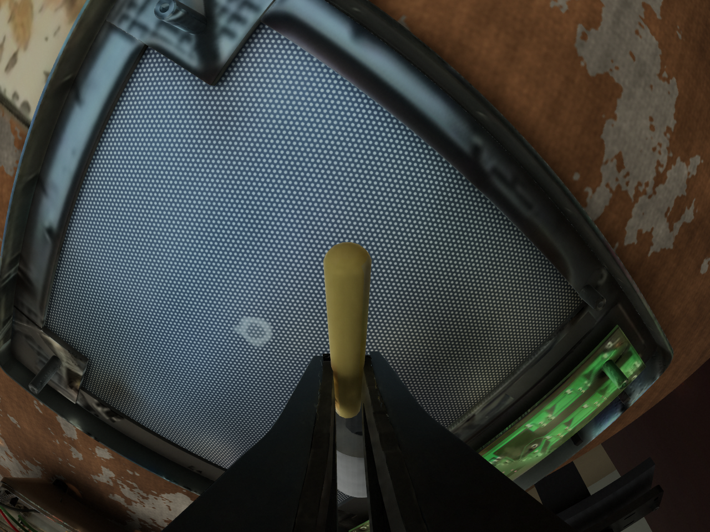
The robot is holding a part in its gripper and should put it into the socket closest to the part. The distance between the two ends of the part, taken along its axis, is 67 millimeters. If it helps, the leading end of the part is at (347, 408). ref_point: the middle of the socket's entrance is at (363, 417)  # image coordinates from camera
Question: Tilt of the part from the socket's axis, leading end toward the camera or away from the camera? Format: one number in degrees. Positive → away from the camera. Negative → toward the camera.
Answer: 7.9

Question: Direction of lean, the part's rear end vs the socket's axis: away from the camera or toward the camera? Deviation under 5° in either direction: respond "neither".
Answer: Toward

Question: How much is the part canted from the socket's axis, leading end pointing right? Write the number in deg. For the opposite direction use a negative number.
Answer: -1.0

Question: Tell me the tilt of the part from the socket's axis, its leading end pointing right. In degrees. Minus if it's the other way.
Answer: -1.0

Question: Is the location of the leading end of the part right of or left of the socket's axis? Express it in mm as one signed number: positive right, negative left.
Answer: -4.8

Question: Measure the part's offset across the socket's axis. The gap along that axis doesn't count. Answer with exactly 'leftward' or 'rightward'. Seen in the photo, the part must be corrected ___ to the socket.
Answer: rightward
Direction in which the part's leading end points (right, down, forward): [-0.01, 0.69, 0.72]
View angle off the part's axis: 21.4°
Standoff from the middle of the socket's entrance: 5.9 mm
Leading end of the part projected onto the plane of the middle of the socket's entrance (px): (348, 417)
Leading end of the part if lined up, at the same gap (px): (363, 409)
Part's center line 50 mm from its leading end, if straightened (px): (343, 290)
